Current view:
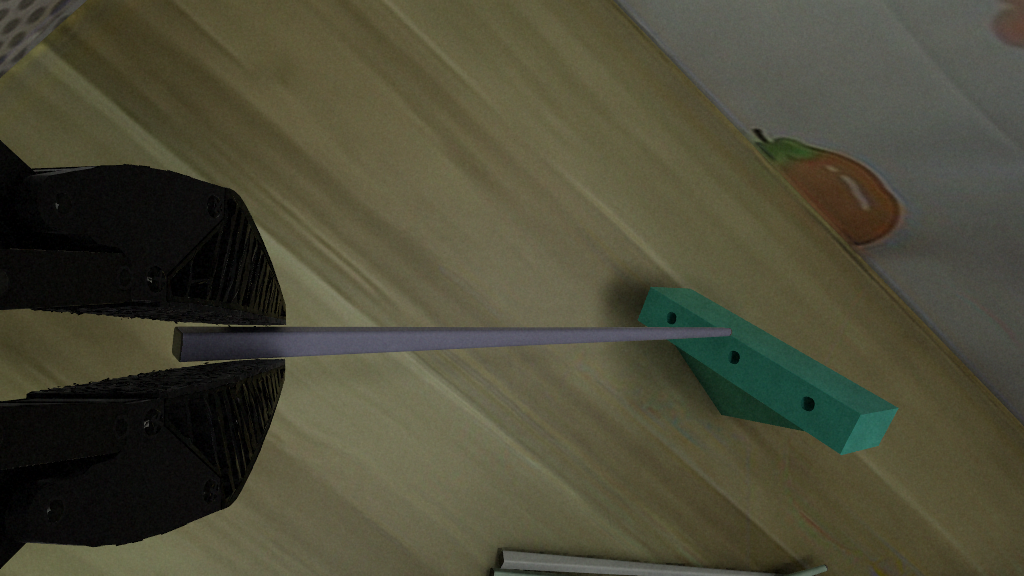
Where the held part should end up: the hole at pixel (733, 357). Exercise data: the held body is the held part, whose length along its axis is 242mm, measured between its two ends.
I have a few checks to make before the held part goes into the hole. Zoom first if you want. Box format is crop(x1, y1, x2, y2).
crop(680, 280, 790, 390)
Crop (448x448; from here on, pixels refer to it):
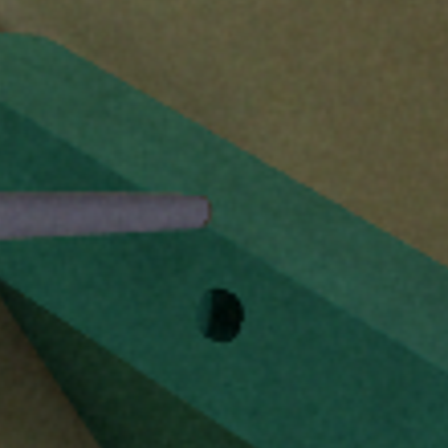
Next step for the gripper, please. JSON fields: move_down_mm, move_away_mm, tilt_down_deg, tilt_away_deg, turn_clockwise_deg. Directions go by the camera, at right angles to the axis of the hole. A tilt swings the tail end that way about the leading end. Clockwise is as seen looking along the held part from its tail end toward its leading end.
{"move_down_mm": 12.3, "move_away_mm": 10.1, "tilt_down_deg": 0, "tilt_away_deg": 0, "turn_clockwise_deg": 0}
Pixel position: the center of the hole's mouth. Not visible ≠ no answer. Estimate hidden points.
(219, 315)
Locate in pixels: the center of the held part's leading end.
(198, 211)
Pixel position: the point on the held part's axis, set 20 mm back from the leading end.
(95, 213)
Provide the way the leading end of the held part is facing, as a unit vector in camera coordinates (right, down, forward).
[0.76, 0.03, 0.64]
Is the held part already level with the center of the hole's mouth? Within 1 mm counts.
No
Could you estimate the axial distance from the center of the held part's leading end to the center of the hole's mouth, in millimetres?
18.1
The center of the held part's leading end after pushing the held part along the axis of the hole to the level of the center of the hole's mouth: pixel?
(286, 209)
